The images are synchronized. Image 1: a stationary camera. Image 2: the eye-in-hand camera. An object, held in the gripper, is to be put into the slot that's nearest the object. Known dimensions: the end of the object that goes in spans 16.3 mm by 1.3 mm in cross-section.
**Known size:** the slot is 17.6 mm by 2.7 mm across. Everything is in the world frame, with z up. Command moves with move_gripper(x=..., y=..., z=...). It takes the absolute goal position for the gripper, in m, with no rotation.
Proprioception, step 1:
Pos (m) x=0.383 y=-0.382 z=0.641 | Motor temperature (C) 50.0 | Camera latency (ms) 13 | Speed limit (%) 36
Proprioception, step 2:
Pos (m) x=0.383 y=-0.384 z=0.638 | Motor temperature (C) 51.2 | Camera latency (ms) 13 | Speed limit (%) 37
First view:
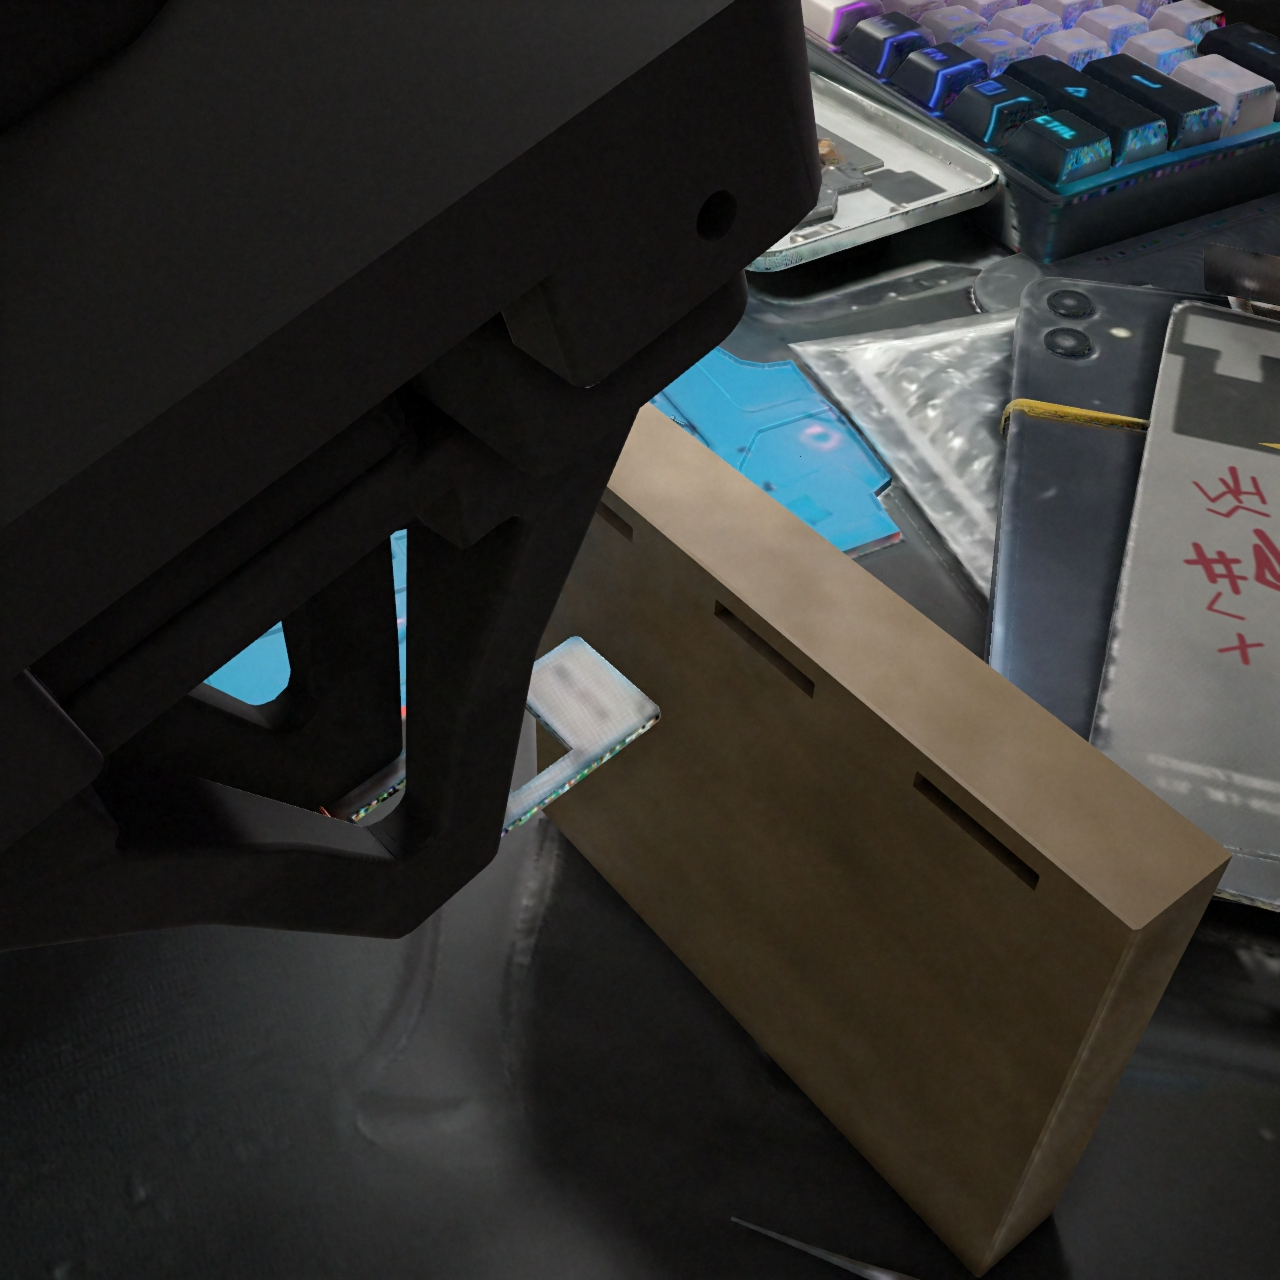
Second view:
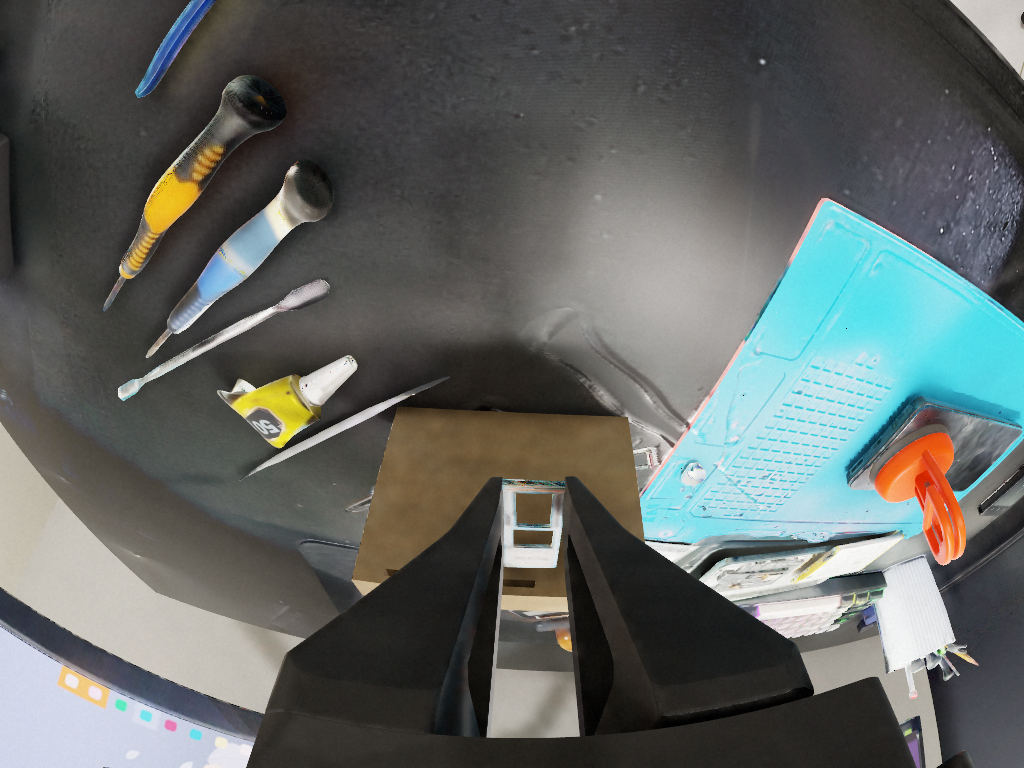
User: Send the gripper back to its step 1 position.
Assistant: move_gripper(x=0.383, y=-0.382, z=0.641)

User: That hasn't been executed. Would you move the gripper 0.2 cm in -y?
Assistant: move_gripper(x=0.383, y=-0.386, z=0.638)
